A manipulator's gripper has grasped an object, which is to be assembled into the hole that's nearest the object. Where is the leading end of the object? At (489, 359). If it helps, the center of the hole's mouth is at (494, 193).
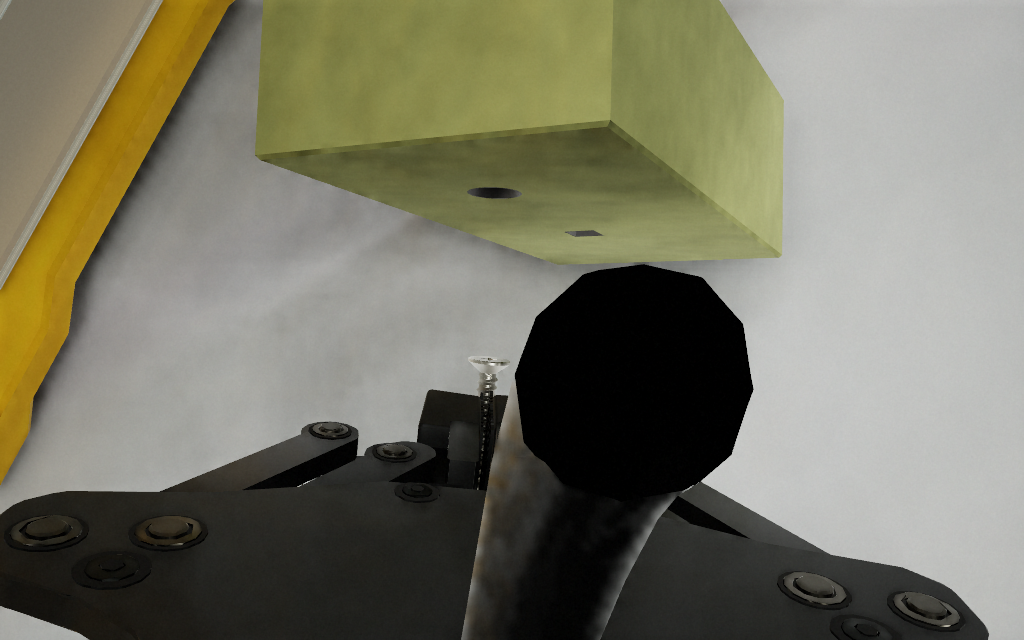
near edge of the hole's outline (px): (494, 187)
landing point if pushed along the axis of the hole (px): (495, 195)

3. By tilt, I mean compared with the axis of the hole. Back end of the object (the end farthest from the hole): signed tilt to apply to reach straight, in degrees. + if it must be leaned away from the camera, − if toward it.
-10°

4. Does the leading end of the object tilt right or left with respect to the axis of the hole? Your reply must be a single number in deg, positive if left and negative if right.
-4

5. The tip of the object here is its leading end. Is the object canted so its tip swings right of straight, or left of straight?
Right
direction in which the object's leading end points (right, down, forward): [0.10, -0.99, -0.09]
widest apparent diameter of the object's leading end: 42 px
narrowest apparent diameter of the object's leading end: 5 px
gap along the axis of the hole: 26.1 mm

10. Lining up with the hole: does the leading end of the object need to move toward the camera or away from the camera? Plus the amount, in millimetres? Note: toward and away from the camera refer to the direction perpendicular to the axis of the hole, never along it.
2.2 mm toward

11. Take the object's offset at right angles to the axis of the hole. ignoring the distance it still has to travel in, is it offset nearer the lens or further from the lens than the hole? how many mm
further from the lens, 2.2 mm

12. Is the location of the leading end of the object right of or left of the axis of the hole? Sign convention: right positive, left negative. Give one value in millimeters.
+0.1
